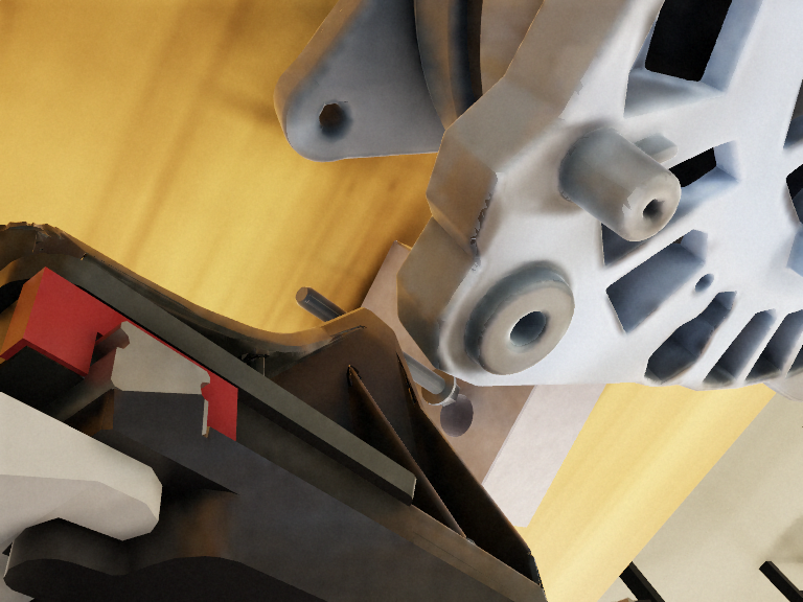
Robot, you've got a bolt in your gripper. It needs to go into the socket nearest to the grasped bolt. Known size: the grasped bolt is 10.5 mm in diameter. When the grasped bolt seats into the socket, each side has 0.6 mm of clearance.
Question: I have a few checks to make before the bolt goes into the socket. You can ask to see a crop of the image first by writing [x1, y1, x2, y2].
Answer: [370, 340, 500, 470]
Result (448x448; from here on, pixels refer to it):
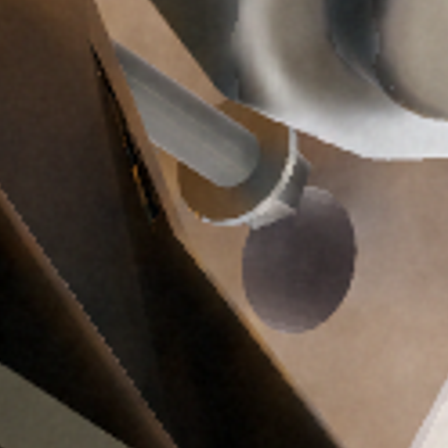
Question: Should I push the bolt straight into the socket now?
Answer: No. Swing the bolt's tail end 12° toward the bottom of the picture and 4° to the far side, pivoting on its leading end. Move the bolt 5.1 mm toward the bottom of the picture and 1.3 mm to the near side. Then push it straight in.
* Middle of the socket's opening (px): (298, 259)
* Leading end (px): (275, 186)
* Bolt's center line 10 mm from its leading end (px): (204, 138)
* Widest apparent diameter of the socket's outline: 150 px
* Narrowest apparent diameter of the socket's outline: 113 px
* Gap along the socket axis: 3.2 mm
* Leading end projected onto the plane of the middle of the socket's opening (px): (301, 193)
